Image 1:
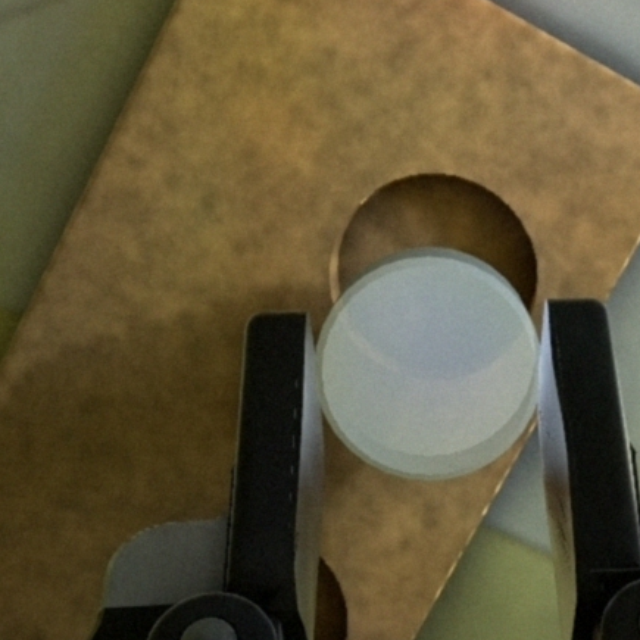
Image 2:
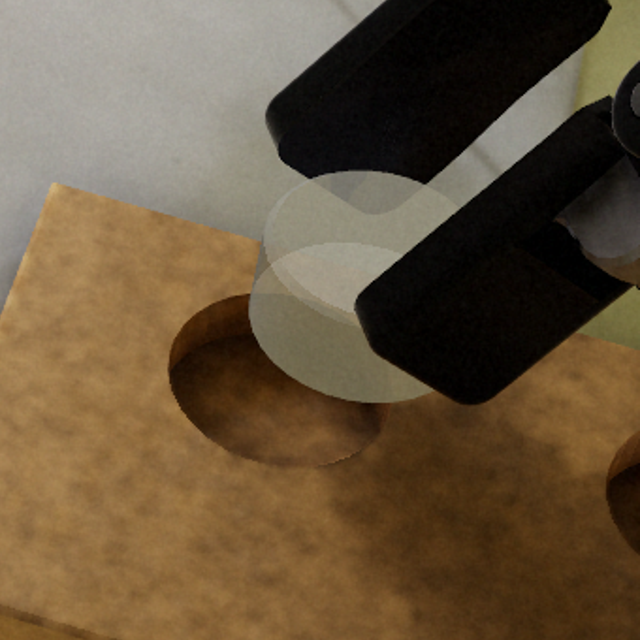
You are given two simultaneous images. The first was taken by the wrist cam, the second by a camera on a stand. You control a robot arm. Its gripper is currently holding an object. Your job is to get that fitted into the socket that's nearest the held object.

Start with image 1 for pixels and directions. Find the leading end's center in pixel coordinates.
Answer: [429, 352]
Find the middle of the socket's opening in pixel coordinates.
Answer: [433, 278]
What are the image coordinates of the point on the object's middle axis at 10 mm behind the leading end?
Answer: [429, 367]
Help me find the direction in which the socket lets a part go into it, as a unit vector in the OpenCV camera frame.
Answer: [0.00, -0.20, 0.98]
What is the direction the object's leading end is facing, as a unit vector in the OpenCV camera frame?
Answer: [-0.06, -0.19, 0.98]
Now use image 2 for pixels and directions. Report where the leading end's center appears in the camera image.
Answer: [360, 320]
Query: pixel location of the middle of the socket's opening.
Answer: [280, 378]
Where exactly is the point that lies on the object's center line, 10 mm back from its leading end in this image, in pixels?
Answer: [374, 261]
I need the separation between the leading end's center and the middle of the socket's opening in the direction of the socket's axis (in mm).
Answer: 10 mm
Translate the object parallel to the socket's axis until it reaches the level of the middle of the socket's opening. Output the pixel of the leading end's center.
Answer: [345, 371]
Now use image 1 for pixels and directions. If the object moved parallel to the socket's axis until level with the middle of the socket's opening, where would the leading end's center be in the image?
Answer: [434, 339]
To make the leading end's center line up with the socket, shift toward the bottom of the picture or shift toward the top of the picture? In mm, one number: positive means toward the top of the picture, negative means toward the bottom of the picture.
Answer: 8
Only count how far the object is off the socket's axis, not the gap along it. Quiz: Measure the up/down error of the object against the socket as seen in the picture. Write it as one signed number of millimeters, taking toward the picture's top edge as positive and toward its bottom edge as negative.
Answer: -8 mm
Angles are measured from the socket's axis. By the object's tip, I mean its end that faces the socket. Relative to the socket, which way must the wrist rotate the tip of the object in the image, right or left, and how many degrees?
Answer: Right, 4 degrees
